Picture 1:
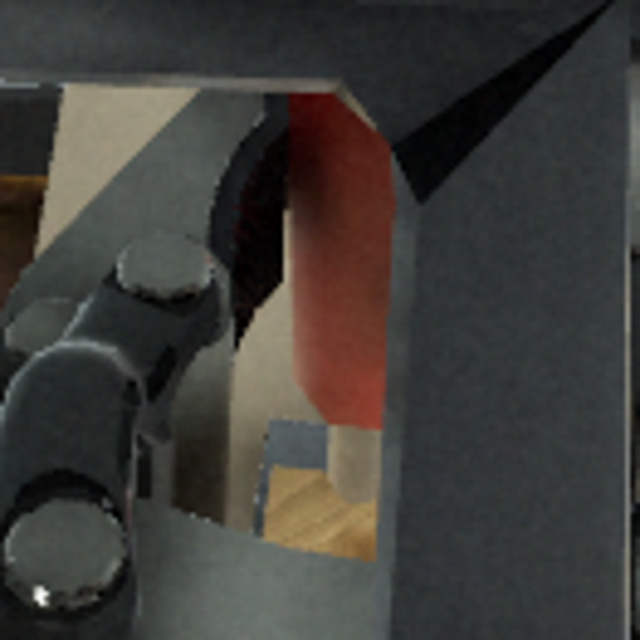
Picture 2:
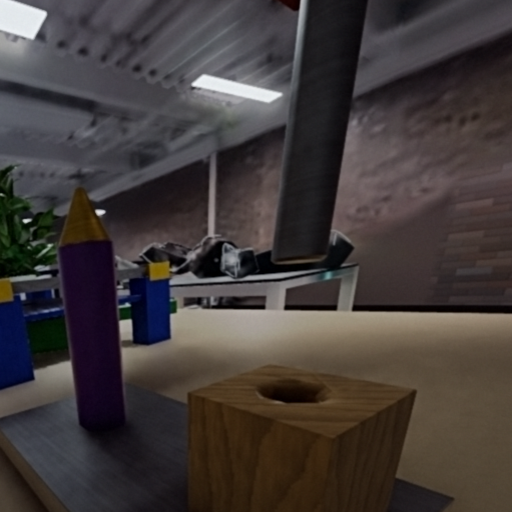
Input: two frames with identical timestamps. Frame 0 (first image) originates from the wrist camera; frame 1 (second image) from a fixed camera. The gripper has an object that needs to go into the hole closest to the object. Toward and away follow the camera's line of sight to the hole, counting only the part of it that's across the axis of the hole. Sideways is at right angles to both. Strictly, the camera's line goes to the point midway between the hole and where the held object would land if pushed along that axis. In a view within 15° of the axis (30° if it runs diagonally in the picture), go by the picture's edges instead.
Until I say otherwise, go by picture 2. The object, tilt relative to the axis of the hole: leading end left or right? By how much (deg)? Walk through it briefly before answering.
Leading end at [297, 261]
30 mm back along its center line: [326, 50]
If it were straight, that would be at [320, 43]
The difference has a component of 8.0 px right
At about 8.65 px/mm, that's 8.0 / 8.65 = 0.9 mm
Its top leans asin(0.9 / 30) = 2° that way, so its leading end points left
=> left, 2°

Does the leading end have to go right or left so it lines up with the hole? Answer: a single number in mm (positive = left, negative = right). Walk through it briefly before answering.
Leading end at [297, 261], hole at [292, 390]
Gap along the axis ≈ 25.3 mm
Pushed straight in, it lands at [283, 394]
Its miss has a component of 8.4 px left
Scale that way ≈ 5.62 px/mm
Offset = 8.4 / 5.62 = 1.5 mm
=> -1.5

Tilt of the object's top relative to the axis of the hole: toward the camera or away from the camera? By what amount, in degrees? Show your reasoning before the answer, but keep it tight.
If it were straight, the object would be seen about 89° from end-on
It's seen about 94° from end-on
Its top leans 94 - 89 = 5° away from the camera, so its leading end points toward the camera
=> away, 5°

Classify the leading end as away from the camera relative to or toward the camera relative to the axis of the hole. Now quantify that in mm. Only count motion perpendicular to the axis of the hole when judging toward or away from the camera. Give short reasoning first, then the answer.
Picture 2: leading end at [297, 261], hole at [292, 390]
Picture 1: leading end at [357, 476], hole at [352, 569]
Let g be the gap along the axis, d the offset away from picture 2's camera, and s the offset to the right in picture 2
s ≈ -1.5 mm
In picture 2 it looks 23.1 mm out along the axis: 0.94 g + 0.33 d = 23.1
In picture 1 it looks 12.3 mm out along the axis: 0.39 g - 0.84 d - 0.38 s = 12.3
Solving: g = 25.3 mm, d = -2.2 mm
=> toward, 2.2 mm
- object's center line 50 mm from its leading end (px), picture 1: [364, 328]
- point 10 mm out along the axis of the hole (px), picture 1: [353, 541]
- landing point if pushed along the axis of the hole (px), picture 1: [355, 551]
